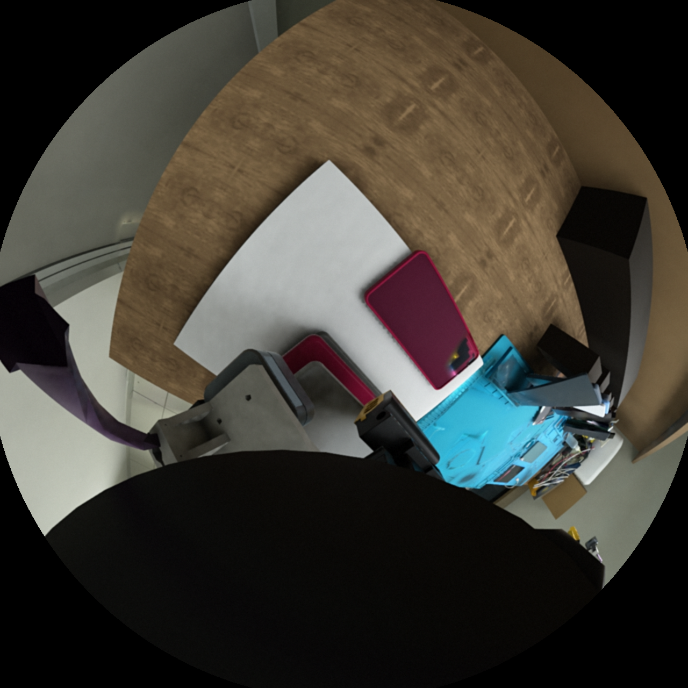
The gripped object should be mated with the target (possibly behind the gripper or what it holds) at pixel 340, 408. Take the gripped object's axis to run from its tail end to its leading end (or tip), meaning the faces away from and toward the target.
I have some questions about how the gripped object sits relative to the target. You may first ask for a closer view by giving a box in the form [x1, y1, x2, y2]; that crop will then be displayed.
[160, 250, 460, 550]
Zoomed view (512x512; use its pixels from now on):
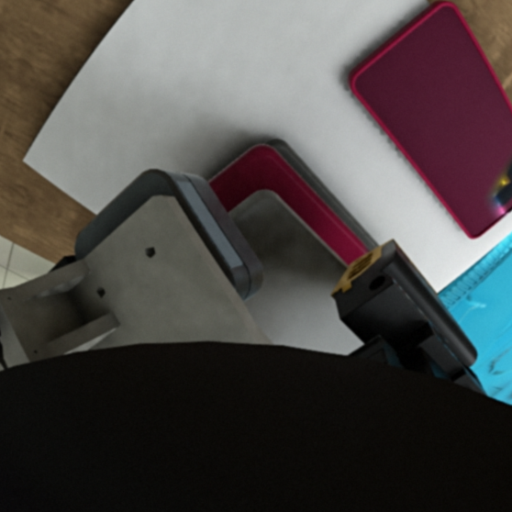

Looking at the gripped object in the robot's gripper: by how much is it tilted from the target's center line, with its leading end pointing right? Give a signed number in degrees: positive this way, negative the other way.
-5

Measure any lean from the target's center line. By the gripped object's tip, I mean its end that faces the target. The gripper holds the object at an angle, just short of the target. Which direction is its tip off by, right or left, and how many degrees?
Left, 5 degrees

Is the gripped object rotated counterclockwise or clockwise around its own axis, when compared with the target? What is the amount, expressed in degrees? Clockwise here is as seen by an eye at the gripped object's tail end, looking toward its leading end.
Clockwise, 1 degree

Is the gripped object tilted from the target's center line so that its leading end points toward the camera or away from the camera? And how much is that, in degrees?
0 degrees

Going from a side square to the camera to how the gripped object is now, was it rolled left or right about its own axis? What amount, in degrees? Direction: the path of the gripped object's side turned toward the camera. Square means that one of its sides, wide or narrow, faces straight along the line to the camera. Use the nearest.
Left, 24 degrees

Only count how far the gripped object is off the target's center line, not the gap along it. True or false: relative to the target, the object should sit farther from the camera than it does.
True

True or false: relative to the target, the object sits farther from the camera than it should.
False

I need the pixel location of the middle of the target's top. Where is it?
(307, 270)

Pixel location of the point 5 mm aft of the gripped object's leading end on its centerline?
(303, 316)

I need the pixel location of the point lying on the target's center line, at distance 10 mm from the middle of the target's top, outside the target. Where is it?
(309, 282)

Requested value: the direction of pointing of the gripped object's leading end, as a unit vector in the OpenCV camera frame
[-0.26, -0.45, 0.85]

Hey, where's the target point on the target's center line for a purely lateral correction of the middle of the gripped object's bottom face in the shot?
(318, 315)

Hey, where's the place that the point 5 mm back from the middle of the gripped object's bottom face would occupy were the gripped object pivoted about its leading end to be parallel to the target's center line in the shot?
(302, 316)

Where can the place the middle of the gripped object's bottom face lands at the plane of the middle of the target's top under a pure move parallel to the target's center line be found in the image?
(291, 263)
